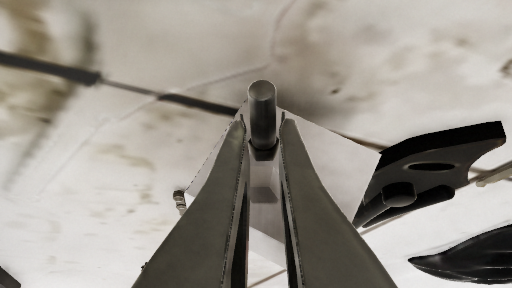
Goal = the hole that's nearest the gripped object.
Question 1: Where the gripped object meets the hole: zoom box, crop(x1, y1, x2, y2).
crop(170, 80, 340, 250)
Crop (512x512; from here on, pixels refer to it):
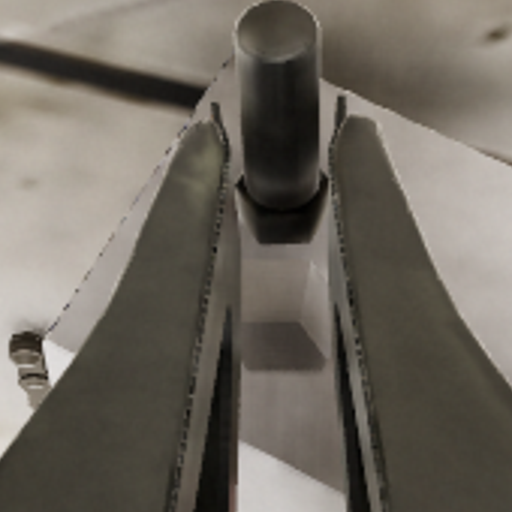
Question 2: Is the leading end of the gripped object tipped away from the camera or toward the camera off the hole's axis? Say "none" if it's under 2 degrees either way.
toward
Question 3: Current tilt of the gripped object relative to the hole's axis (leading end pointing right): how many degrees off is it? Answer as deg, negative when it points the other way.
6
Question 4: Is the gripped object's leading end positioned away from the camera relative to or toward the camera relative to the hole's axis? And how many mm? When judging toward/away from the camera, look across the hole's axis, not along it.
5.9 mm away
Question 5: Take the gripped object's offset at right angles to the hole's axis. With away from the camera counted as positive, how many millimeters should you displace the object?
-5.9 mm
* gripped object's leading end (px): [283, 213]
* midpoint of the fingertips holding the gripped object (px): [279, 154]
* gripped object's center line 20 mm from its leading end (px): [279, 102]
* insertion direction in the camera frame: [-0.05, 0.49, 0.87]
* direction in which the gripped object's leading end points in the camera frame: [0.04, 0.59, 0.81]
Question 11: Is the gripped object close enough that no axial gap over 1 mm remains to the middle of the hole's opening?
no
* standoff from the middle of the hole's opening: 14.9 mm
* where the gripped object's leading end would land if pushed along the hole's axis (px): [275, 270]
